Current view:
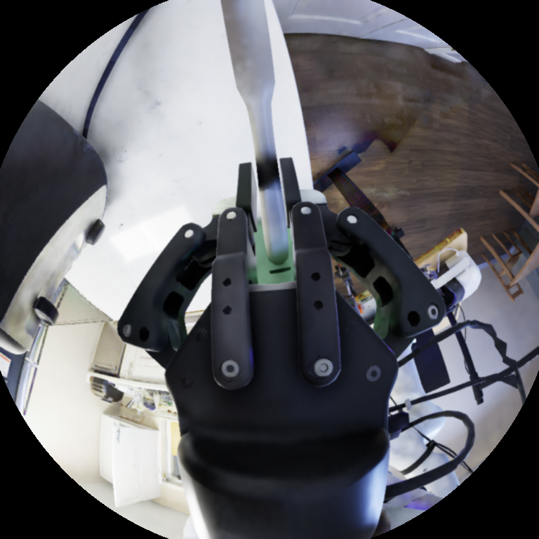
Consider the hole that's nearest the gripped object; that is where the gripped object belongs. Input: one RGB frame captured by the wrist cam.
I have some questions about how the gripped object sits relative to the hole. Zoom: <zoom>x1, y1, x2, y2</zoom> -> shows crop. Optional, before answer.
<zoom>220, 200, 320, 300</zoom>
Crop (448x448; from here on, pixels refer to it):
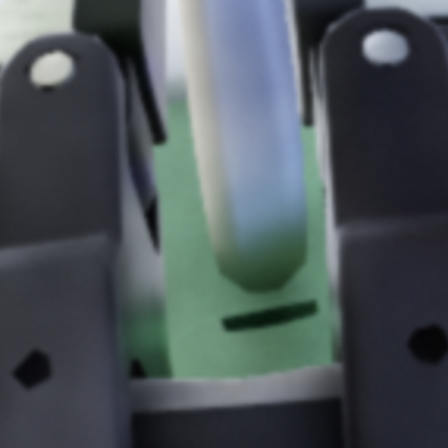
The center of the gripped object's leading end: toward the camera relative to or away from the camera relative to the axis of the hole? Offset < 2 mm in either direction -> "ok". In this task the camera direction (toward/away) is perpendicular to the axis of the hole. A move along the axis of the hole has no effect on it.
away
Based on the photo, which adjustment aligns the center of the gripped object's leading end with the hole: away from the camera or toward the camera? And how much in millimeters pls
toward, 5 mm
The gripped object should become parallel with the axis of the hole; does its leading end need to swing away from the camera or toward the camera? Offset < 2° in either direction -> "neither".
neither
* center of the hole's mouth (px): (269, 317)
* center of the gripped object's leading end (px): (264, 287)
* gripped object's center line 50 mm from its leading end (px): (237, 58)
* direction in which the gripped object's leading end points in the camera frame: [0.11, 0.66, 0.74]
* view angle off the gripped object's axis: 43°
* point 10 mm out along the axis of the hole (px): (259, 280)
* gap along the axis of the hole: 2 mm
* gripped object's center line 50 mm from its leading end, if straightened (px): (204, 62)
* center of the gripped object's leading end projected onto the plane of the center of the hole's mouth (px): (266, 296)
